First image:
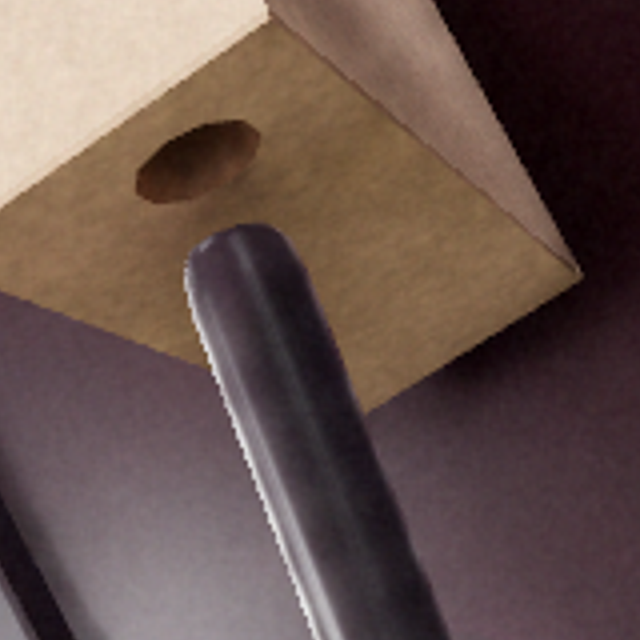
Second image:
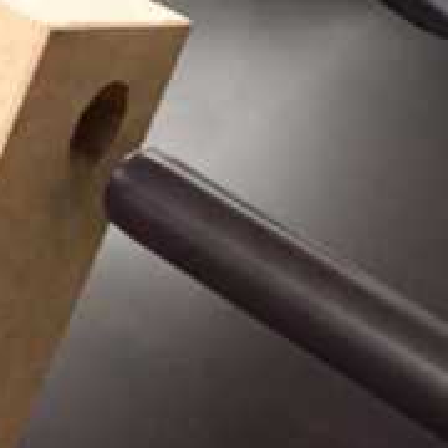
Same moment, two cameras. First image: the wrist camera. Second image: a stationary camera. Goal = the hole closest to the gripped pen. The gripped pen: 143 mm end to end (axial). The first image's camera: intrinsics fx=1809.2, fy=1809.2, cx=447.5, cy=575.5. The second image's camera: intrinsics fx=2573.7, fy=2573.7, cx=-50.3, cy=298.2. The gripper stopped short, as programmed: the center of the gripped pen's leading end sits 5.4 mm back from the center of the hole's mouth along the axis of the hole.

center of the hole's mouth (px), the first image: (198, 163)
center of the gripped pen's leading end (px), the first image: (232, 245)
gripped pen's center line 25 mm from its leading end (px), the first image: (352, 559)
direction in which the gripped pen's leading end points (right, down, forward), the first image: [-0.36, -0.92, 0.16]
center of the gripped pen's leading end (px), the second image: (126, 181)
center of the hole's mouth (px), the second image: (98, 127)
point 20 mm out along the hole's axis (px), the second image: (276, 221)
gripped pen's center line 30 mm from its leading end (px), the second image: (383, 343)
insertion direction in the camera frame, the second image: [-0.79, -0.46, 0.40]
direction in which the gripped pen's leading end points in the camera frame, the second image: [-0.72, -0.50, 0.48]
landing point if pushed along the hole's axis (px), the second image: (80, 156)
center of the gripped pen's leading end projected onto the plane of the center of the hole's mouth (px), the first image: (201, 184)
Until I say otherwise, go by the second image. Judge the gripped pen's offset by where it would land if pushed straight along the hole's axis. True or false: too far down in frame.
True
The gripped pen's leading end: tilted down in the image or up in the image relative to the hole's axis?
up
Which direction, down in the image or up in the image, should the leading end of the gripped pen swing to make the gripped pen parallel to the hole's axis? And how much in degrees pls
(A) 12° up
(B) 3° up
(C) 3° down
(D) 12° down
C
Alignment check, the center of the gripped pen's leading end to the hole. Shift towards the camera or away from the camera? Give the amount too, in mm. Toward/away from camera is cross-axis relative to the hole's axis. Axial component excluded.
away, 0.6 mm
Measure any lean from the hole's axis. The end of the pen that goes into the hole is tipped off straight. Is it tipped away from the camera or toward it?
away
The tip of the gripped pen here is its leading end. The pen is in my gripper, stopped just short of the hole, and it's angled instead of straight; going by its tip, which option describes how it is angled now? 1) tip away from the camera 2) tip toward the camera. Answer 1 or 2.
1
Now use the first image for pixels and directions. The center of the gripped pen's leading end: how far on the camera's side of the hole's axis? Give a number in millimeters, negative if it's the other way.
-3.2
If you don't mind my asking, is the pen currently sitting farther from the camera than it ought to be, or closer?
farther
